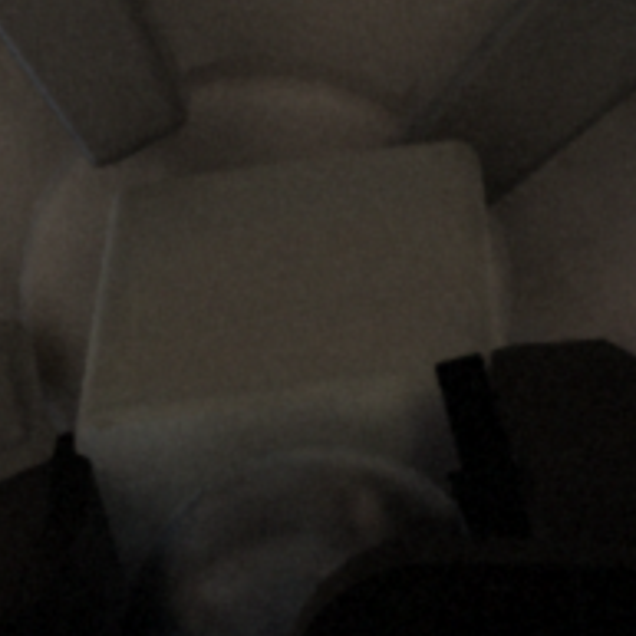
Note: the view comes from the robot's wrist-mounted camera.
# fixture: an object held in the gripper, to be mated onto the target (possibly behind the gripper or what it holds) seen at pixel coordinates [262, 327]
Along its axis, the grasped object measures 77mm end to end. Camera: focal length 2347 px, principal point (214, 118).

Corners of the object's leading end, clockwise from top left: (108, 185), (475, 134), (522, 482), (166, 525)
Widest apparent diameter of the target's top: 365 px
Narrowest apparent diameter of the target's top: 341 px
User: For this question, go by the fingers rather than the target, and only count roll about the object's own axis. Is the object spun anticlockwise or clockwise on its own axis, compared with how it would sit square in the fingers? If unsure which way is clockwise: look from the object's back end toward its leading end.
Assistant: Clockwise
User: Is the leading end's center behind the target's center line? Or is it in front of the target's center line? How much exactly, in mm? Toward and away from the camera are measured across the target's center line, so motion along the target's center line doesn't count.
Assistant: In front, 3.8 mm
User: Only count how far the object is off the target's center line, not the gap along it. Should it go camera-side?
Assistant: No.
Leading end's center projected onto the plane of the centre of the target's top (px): (317, 292)
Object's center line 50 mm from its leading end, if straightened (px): (317, 567)
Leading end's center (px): (317, 335)
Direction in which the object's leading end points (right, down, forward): [0.05, -0.23, 0.97]
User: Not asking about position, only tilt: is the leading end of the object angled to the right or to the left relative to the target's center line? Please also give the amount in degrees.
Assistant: Right, 0.6°
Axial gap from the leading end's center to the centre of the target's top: 12.5 mm
